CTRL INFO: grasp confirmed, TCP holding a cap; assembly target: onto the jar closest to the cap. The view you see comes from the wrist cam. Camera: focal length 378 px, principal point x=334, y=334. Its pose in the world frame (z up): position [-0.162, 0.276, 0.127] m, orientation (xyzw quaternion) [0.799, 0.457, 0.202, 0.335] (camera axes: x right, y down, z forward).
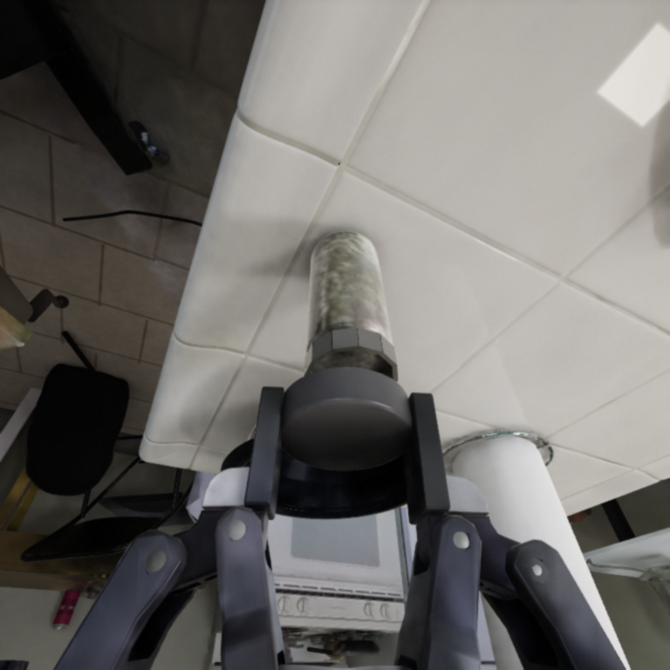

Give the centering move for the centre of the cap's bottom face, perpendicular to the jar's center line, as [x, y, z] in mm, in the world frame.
[12.4, -2.7, 0.0]
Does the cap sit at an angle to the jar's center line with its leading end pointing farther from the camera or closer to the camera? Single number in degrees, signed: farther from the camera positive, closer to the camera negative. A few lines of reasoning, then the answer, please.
Leading end at x=344, y=407
10 mm back along its center line: x=345, y=432
If it were straight, that would be at x=345, y=433
The difference has a component of 0.3 px closer to the camera
At about 1.5 px/mm, that's 0.3 / 1.5 = 0.2 mm
Its tail end leans asin(0.2 / 10) = 1° that way, so its leading end points farther from the camera
Answer: 1
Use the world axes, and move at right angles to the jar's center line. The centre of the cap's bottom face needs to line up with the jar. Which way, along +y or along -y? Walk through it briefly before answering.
Move right ≈ 3.2 mm, along [0.45, 0.89, 0.00]
Move farther from the camera ≈ 12.3 mm, along [0.89, -0.45, 0.00]
y: 3.2 × 0.89 + 12.3 × -0.45 = -2.7 mm
Answer: -y
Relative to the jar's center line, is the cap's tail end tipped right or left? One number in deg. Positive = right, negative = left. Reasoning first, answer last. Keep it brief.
Leading end at x=344, y=407
10 mm back along its center line: x=345, y=432
If it were straight, that would be at x=345, y=433
The difference has a component of 0.4 px left
At about 2.96 px/mm, that's 0.4 / 2.96 = 0.1 mm
Its tail end leans asin(0.1 / 10) = 1° that way, so its leading end points right
Answer: -1
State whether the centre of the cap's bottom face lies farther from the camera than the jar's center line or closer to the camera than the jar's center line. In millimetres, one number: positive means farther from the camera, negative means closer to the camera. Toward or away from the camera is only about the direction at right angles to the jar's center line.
-12.3
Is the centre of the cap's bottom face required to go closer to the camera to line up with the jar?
no
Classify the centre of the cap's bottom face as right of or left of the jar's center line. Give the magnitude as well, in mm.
left, 3.2 mm
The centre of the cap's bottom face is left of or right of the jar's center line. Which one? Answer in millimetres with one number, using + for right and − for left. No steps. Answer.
-3.2
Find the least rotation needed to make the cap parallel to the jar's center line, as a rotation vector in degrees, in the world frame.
[0, 1, 0]
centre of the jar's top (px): x=351, y=378
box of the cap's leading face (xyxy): [280, 366, 408, 440]
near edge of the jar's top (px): x=350, y=346
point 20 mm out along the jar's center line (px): x=354, y=420
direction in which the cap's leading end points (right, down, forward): [0.00, -0.71, 0.71]
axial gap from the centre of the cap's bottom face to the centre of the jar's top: 22.2 mm
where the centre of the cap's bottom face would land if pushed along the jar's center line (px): x=342, y=360
